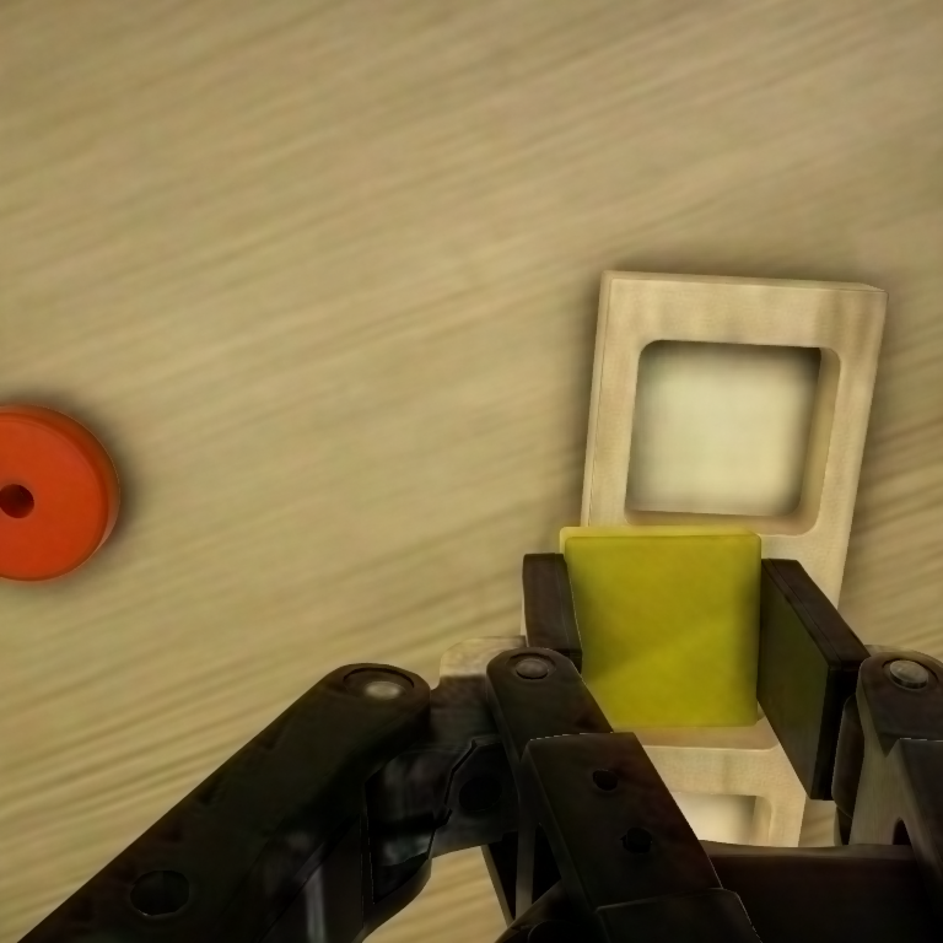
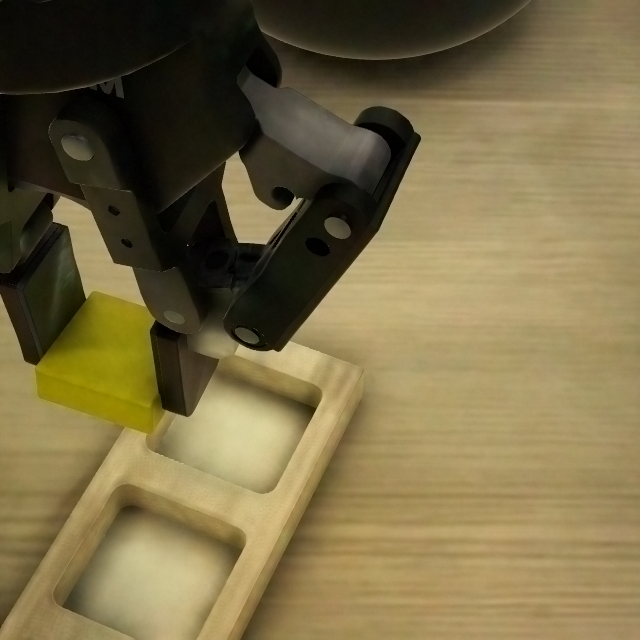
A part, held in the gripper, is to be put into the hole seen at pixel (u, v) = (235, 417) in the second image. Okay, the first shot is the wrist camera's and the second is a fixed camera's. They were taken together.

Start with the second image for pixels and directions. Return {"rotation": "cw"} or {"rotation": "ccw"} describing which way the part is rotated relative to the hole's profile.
{"rotation": "ccw"}

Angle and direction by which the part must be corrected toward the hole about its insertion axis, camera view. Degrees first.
3° clockwise

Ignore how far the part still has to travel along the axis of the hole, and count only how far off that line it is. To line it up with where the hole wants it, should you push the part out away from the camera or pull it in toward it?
Push out

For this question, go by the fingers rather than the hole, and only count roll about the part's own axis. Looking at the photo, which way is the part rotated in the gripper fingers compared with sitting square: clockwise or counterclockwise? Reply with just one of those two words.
counterclockwise

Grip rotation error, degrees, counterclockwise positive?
+2°

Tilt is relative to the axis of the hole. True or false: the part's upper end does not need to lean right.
true

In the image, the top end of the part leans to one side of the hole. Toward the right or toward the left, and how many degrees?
Toward the right, 5°

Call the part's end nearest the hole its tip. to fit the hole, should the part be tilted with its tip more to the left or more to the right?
right

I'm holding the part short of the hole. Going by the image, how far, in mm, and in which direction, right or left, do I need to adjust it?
29 mm, right

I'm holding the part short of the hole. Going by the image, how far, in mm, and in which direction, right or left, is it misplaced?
29 mm, left

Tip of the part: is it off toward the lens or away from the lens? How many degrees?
Toward the lens, 9°

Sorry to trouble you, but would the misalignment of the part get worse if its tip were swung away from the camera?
No
